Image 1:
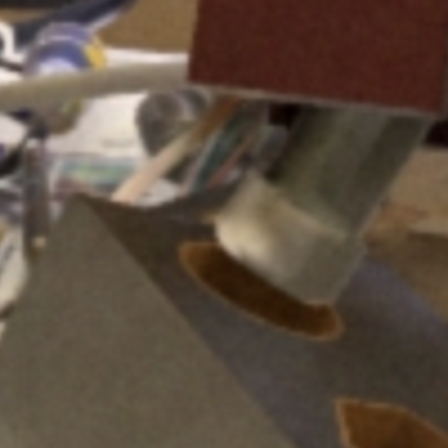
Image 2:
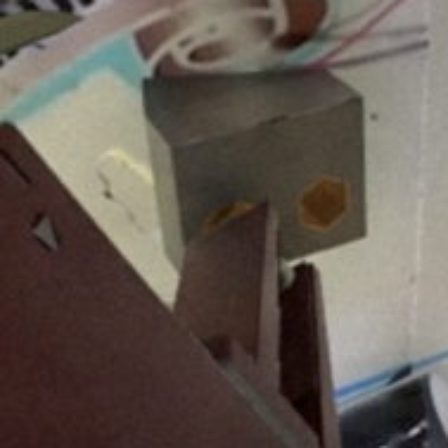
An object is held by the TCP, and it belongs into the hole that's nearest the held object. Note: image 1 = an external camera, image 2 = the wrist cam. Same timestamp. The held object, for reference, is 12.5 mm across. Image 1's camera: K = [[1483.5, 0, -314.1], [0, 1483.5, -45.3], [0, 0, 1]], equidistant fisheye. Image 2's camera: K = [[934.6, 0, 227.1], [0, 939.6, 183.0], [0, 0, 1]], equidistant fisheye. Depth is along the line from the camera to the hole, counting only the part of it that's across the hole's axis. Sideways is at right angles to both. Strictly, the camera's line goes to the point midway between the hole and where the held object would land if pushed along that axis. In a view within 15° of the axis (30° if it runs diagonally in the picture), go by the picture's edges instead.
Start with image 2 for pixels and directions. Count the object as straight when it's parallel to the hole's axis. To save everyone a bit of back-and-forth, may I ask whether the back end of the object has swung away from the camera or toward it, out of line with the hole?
Toward

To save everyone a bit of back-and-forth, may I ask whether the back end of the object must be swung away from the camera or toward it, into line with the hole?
Away

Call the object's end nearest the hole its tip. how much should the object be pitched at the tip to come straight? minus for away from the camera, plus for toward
+10.3°
